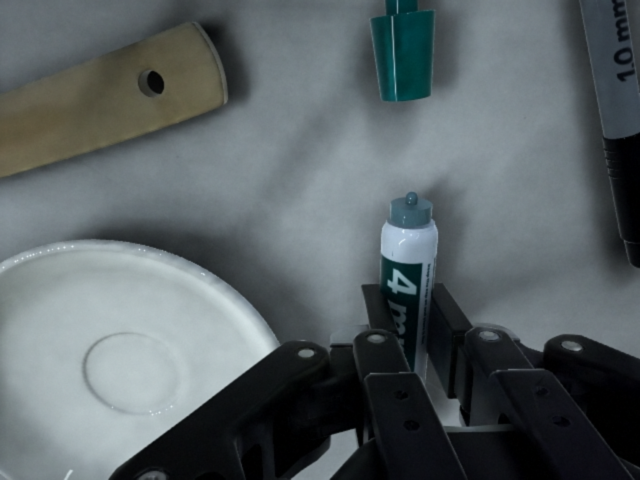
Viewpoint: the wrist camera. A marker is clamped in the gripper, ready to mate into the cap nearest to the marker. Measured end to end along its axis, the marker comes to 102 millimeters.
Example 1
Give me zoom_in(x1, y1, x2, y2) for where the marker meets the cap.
zoom_in(230, 0, 570, 340)
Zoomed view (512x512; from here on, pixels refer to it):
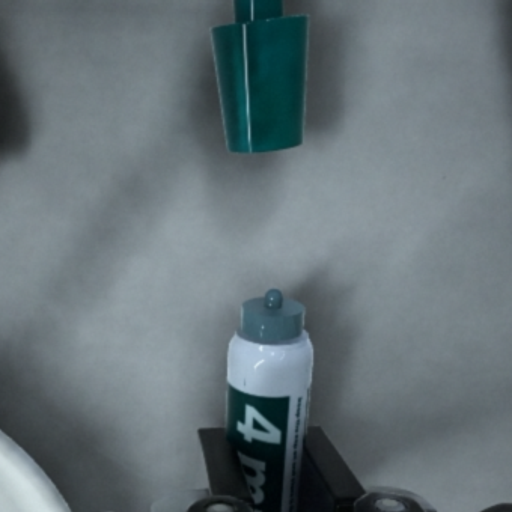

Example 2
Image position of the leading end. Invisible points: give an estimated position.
(274, 288)

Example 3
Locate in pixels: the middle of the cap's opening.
(265, 146)

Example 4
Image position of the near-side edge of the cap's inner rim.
(265, 151)

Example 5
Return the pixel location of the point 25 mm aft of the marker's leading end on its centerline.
(267, 400)

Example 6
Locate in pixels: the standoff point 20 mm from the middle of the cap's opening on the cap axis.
(269, 246)

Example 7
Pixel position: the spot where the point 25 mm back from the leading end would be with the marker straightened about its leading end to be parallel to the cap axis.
(279, 400)

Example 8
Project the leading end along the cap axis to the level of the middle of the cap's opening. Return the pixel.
(267, 151)

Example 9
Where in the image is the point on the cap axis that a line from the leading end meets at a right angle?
(271, 278)

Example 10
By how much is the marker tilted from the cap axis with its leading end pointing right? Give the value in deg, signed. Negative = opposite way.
6

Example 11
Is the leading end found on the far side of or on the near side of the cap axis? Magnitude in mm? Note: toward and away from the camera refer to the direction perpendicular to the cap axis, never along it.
7.1 mm to the near side
